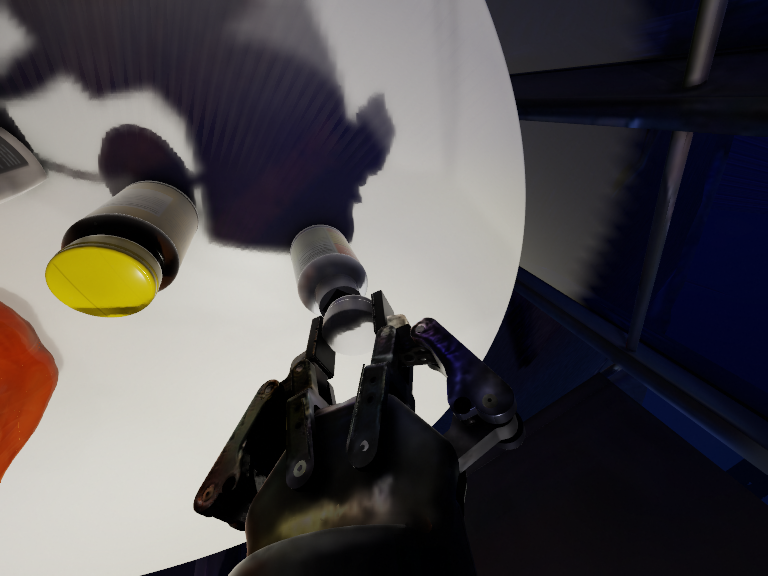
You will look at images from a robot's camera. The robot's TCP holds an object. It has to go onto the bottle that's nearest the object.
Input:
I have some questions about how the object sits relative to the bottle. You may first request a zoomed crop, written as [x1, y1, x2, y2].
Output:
[300, 250, 410, 360]
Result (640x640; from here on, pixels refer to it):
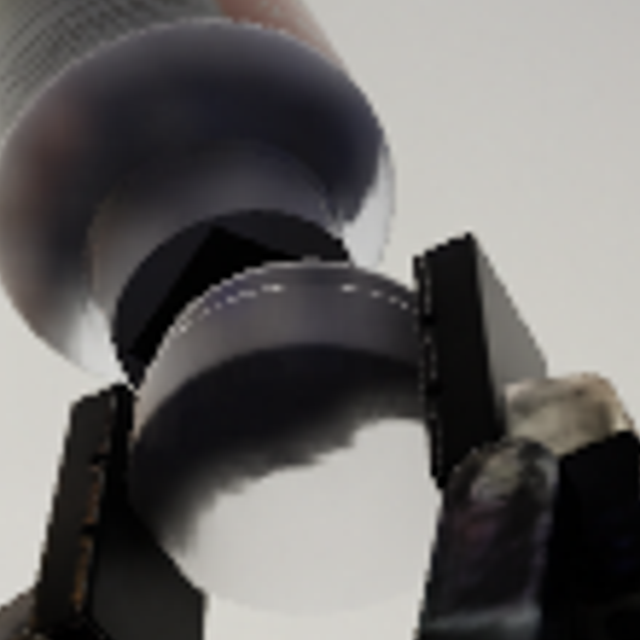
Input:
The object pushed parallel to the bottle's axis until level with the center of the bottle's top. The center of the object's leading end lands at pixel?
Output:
(271, 295)
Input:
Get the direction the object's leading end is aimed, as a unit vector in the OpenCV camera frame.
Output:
[-0.08, -0.54, 0.83]
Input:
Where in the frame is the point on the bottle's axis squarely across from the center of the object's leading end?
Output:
(278, 414)
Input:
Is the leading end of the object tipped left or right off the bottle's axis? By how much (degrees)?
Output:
right, 15°
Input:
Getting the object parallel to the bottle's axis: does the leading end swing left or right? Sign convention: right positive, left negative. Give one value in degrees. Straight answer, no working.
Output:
-15
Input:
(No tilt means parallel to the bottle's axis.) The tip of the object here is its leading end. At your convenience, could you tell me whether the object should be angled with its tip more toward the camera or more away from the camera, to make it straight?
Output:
Toward
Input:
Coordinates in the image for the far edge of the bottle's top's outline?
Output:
(278, 408)
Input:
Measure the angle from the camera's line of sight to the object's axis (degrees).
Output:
39°
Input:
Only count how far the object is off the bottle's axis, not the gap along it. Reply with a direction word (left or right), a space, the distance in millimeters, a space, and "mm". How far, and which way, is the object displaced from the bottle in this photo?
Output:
right 5 mm
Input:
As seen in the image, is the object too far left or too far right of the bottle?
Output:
Too far right
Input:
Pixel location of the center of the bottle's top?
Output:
(240, 318)
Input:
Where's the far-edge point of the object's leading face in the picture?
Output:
(354, 501)
